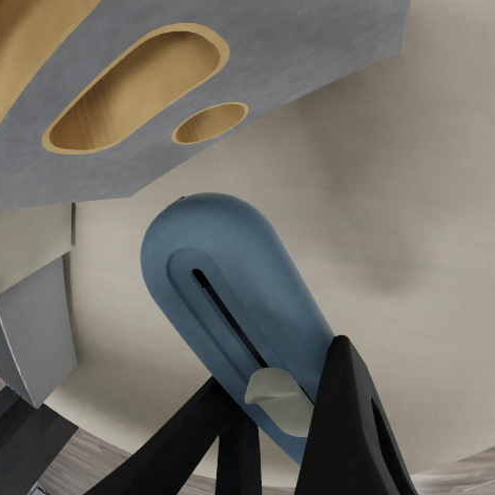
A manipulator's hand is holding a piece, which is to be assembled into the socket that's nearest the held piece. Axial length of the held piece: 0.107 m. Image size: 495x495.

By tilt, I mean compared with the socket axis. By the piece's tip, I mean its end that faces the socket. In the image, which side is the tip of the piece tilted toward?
Left
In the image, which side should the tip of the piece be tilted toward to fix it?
Right
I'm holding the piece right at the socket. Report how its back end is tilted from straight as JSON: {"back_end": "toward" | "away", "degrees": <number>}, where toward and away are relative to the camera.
{"back_end": "away", "degrees": 12}
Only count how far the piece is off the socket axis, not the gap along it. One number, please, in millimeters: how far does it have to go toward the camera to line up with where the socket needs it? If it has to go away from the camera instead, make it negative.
+10.3 mm
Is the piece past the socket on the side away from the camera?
Yes
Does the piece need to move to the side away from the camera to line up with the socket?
No
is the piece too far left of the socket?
no
